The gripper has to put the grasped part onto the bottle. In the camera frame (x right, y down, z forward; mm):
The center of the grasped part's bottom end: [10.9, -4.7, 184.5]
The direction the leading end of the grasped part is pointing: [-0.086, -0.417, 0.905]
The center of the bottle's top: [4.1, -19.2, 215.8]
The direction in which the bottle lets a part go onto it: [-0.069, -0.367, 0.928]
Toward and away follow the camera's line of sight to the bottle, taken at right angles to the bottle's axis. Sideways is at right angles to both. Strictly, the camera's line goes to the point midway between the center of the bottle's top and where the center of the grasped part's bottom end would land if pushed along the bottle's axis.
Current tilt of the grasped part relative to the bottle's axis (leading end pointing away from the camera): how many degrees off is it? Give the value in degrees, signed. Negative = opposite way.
-3
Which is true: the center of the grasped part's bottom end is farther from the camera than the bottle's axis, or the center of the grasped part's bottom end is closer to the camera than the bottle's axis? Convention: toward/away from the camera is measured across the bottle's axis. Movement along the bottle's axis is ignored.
Farther
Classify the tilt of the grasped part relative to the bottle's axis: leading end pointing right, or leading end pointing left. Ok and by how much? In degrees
0°
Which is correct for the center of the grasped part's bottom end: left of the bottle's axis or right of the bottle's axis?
Right
